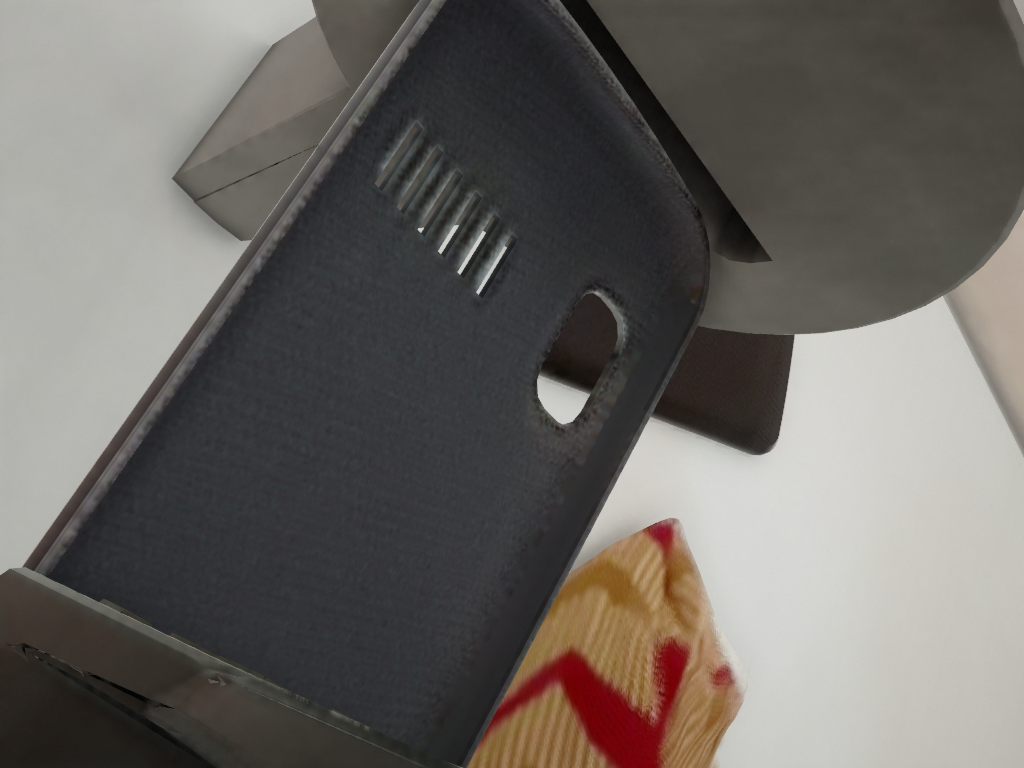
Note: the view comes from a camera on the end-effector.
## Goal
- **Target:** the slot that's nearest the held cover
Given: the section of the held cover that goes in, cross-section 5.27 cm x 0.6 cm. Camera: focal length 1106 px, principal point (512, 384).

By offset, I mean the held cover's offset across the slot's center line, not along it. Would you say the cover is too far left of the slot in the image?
Yes
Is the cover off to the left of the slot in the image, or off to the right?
It's off to the left.
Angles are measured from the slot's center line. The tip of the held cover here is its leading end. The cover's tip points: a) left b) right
b
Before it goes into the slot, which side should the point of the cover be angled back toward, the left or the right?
It should be angled back toward the left.
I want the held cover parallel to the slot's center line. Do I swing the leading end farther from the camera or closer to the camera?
farther
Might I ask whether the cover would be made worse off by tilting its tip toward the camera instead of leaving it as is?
Yes
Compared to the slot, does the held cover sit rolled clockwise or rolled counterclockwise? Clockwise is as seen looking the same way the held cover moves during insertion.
clockwise
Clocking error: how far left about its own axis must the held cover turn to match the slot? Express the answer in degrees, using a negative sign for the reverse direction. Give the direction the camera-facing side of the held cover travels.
5
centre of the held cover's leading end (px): (617, 104)
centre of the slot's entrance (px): (632, 107)
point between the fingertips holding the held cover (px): (298, 693)
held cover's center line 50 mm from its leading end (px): (388, 483)
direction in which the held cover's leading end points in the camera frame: [0.48, -0.82, 0.32]
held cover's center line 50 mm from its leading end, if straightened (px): (409, 481)
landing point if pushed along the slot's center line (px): (619, 100)
